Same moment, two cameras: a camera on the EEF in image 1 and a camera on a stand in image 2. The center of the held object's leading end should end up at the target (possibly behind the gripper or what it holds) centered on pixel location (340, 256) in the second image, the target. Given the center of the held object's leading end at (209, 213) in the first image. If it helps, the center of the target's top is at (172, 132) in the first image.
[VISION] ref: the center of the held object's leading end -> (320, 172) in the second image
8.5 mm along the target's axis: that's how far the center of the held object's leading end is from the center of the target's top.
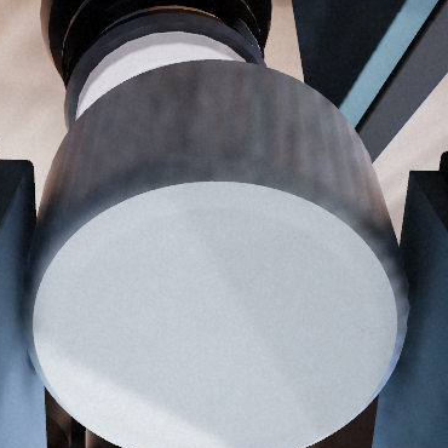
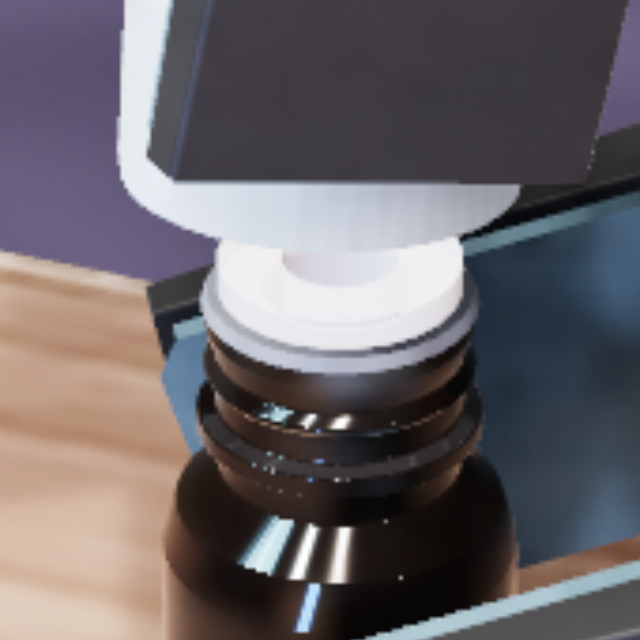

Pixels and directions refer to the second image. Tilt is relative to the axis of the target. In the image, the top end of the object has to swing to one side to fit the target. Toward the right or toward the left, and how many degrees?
Toward the left, 2.0°
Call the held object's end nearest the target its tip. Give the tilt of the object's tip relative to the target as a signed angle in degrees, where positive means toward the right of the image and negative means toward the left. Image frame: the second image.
-2.0°
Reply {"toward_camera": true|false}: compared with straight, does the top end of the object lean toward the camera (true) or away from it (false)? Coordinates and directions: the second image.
{"toward_camera": false}
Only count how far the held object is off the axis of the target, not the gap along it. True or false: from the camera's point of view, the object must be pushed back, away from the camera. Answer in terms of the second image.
True
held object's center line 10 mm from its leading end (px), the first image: (211, 285)
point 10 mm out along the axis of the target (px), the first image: (182, 198)
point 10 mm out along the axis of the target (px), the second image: (340, 129)
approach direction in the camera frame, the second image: [0.02, 0.87, 0.50]
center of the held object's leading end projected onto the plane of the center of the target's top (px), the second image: (320, 281)
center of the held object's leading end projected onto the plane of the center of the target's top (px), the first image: (199, 157)
